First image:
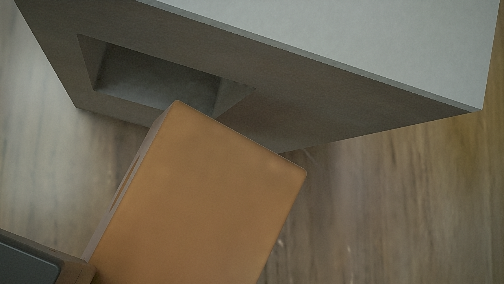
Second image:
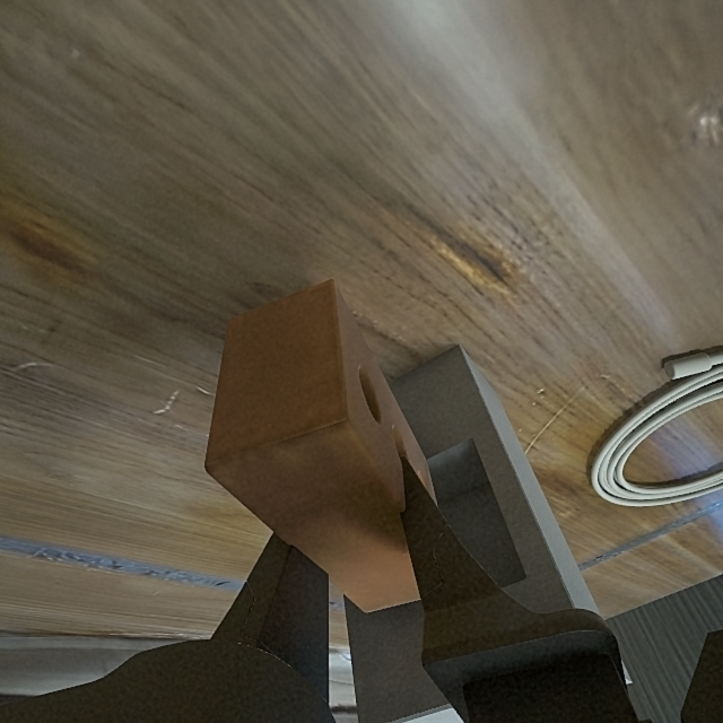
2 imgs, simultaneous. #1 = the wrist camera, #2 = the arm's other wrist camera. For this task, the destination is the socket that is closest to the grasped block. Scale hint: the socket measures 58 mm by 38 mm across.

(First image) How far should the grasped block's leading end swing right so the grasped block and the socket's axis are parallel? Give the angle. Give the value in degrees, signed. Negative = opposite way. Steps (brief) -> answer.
Leading end at [219, 140]
30 mm back along its center line: [167, 242]
If it were straight, that would be at [192, 251]
The difference has a component of 25.6 px left
At about 3.85 px/mm, that's 25.6 / 3.85 = 6.6 mm
Its rear end leans asin(6.6 / 30) = 13° that way, so its leading end points right
=> -13
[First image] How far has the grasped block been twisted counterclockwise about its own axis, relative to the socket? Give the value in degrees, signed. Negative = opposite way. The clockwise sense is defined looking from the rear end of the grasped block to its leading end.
-2
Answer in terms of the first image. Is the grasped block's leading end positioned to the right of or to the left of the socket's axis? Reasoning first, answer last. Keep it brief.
Leading end at [219, 140], socket at [159, 89]
Gap along the axis ≈ 8.8 mm
Pushed straight in, it lands at [227, 109]
Its miss has a component of 70.2 px right
Scale that way ≈ 3.76 px/mm
Offset = 70.2 / 3.76 = 18.7 mm
=> Right
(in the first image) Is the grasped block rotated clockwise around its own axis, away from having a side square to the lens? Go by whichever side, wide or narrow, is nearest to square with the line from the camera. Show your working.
Across its leading end, its midline runs from [163, 110] to [272, 168]
Square to the camera, that would run from [163, 111] to [274, 168]
So it's rolled about 10° clockwise
=> Yes
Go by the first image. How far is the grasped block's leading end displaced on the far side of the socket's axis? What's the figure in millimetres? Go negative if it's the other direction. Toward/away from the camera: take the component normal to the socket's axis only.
1.9
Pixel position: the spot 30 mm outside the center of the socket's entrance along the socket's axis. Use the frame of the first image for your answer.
[129, 201]
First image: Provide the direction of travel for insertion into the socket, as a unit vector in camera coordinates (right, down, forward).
[0.23, -0.96, 0.15]
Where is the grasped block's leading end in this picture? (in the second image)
[399, 530]
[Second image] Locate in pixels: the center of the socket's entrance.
[451, 519]
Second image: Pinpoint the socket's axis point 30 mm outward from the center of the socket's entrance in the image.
[414, 490]
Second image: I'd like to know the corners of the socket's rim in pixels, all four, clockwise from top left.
[395, 475], [472, 437], [527, 578], [427, 615]
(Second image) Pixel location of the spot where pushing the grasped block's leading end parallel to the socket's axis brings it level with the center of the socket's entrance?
[410, 537]
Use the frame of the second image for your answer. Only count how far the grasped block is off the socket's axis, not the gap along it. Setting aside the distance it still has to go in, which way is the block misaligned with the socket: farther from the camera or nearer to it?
Farther
